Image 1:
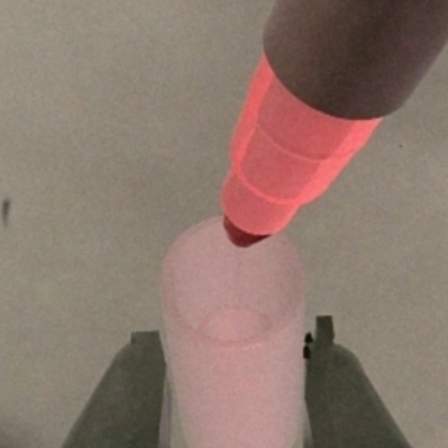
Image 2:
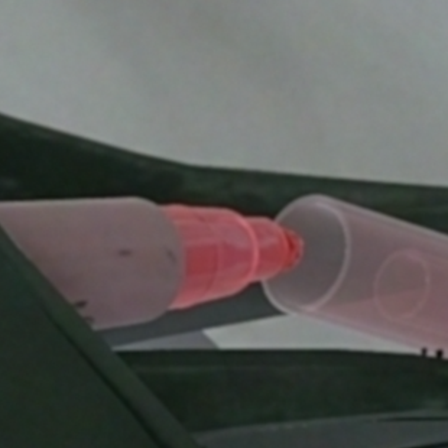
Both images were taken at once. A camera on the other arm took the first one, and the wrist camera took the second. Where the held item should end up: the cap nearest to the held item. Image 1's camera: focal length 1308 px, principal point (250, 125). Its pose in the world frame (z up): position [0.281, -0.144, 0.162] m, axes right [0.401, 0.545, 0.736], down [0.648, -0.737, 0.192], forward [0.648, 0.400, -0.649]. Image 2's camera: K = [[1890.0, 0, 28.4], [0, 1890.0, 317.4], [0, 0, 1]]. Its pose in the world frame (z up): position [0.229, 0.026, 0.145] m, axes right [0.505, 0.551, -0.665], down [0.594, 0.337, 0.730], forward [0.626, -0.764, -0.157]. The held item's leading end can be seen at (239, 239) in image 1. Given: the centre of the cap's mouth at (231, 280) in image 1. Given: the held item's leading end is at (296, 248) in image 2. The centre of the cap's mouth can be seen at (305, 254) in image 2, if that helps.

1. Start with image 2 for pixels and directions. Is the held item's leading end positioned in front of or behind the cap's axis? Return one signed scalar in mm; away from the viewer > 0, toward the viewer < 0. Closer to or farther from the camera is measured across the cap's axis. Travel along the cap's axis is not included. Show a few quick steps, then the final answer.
Image 2: leading end at (296, 248), cap at (305, 254)
Image 1: leading end at (239, 239), cap at (231, 280)
Let g be the gap along the axis, d the offset away from image 2's camera, and s the offset downward in image 2
s ≈ -0.4 mm
In image 2 it looks 1.0 mm out along the axis: 0.69 g + 0.72 d = 1.0
In image 1 it looks 3.3 mm out along the axis: 0.38 g - 0.79 d - 0.48 s = 3.3
Solving: g = 3.7 mm, d = -2.2 mm
So: -2.2
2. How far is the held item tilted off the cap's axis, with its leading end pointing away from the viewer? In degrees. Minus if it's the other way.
13
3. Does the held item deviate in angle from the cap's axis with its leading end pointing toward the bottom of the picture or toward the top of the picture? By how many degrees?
12 deg up
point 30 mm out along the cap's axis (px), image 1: (219, 106)
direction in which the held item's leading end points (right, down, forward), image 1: [-0.28, 0.55, 0.79]
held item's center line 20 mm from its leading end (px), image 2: (178, 259)
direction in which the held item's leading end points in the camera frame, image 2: [0.65, -0.08, 0.75]
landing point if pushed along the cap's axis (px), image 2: (321, 255)
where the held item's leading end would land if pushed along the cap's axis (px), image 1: (239, 257)
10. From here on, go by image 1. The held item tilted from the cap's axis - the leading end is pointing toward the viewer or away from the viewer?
toward
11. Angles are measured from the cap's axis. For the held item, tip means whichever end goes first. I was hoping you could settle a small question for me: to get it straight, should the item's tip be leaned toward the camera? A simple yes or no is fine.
No
